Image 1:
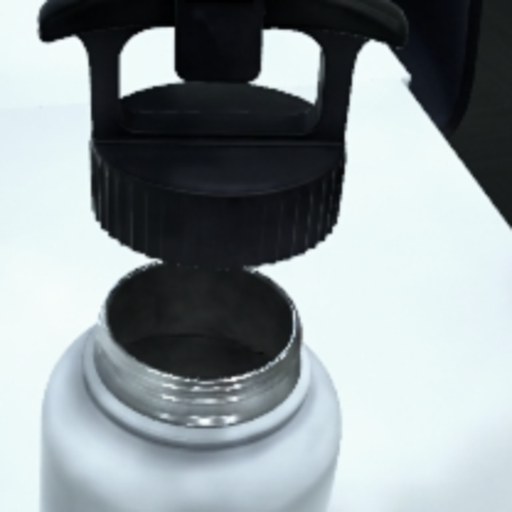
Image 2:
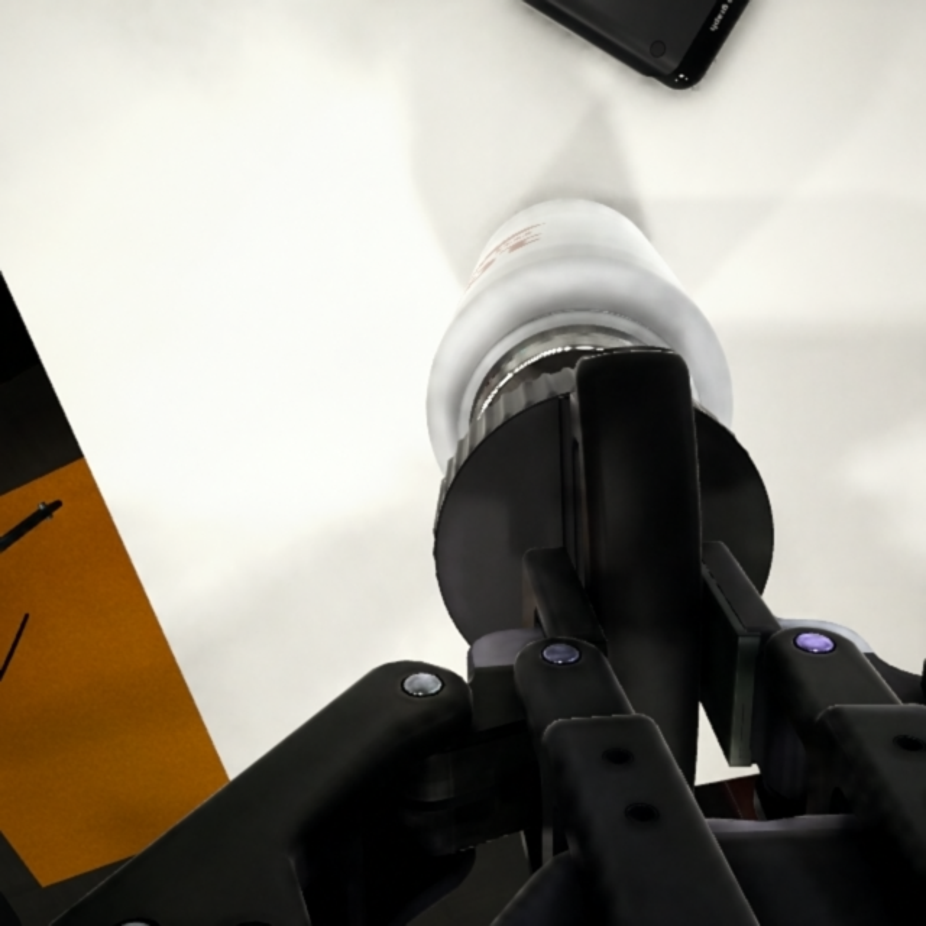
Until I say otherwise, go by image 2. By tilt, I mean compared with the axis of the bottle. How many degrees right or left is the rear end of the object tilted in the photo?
6° right.
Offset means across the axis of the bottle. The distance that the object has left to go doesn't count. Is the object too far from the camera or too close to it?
Too far from the camera, by 1.3 mm.
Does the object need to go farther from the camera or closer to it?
Closer to the camera, by 1.3 mm.
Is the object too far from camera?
Yes
